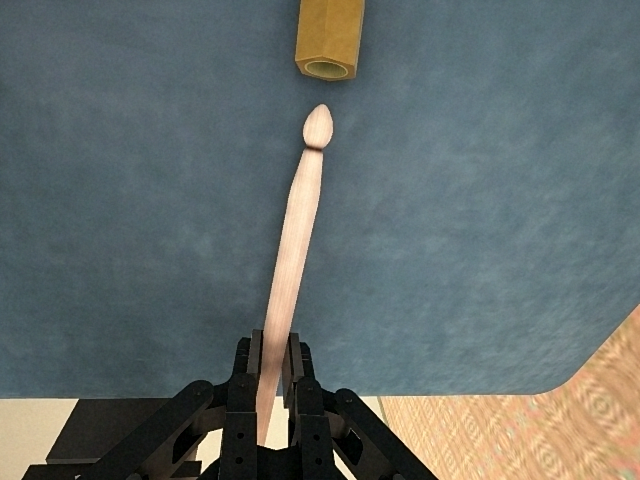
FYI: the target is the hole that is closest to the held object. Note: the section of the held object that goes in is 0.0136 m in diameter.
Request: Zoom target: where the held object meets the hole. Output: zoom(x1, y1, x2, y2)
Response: zoom(210, 0, 470, 260)
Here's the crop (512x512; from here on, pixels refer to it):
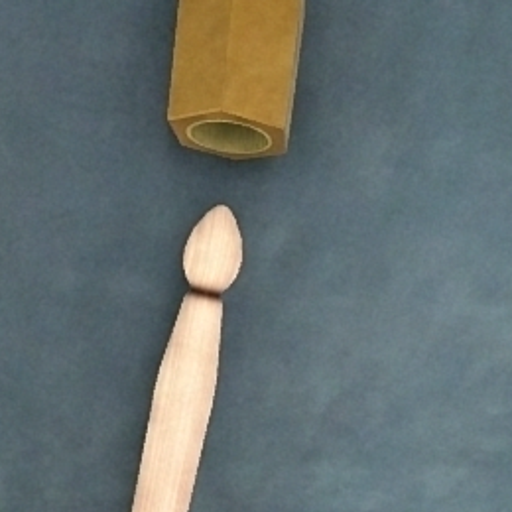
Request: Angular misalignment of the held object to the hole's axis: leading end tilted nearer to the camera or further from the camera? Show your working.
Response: If it were straight, the held object would be seen about 76° from end-on
It's seen about 86° from end-on
Its tail end leans 86 - 76 = 10° further from the camera, so its leading end points nearer to the camera
Answer: Nearer
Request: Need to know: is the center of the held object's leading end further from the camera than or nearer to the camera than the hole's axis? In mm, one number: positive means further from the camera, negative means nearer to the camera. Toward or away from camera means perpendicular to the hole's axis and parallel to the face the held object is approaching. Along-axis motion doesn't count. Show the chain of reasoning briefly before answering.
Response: Leading end at (223, 205), hole at (229, 137)
Gap along the axis ≈ 16.9 mm
Pushed straight in, it lands at (232, 125)
Its miss has a component of 12.3 px nearer to the camera
Scale that way ≈ 1.63 px/mm
Offset = 12.3 / 1.63 = 7.5 mm
Answer: -7.5
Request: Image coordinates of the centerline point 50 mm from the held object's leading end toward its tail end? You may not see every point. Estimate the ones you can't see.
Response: (182, 412)
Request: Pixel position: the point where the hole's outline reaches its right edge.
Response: (267, 143)
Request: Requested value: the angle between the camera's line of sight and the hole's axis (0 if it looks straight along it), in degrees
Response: 71°
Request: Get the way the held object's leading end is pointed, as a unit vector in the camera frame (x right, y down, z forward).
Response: [0.21, -0.92, -0.33]
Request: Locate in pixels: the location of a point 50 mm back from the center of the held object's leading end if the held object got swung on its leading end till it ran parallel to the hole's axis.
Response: (198, 421)
